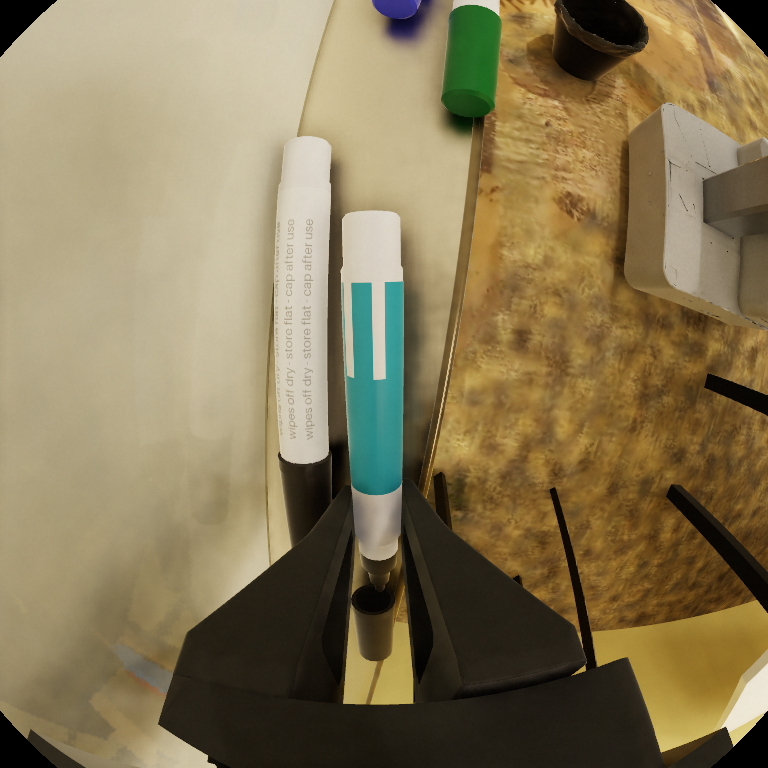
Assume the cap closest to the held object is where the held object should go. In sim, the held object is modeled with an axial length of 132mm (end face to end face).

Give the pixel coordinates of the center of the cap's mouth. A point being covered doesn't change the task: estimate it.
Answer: (373, 598)

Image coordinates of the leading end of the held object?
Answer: (379, 590)

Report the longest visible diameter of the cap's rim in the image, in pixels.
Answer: 36

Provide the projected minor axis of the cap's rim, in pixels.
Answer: 25

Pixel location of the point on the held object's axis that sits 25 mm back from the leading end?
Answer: (378, 550)

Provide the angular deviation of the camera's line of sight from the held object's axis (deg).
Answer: 37

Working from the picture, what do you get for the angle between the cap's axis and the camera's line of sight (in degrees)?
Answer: 41

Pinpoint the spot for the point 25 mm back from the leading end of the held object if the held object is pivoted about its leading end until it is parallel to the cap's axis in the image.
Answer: (378, 545)

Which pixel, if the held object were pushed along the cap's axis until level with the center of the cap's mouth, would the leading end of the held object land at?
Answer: (379, 595)

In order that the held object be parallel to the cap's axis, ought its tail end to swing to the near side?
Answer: no

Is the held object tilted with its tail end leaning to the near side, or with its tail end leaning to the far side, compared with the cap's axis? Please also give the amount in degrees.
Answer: 6° to the near side

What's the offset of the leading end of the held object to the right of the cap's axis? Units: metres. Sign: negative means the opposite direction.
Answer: 0.0028

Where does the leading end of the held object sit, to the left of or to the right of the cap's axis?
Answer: right

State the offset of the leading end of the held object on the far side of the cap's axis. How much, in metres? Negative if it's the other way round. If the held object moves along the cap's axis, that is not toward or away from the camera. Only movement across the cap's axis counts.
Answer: 0.0021

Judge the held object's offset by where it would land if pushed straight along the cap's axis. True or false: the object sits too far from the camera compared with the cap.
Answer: True

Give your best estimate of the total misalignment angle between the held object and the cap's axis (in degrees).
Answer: 6
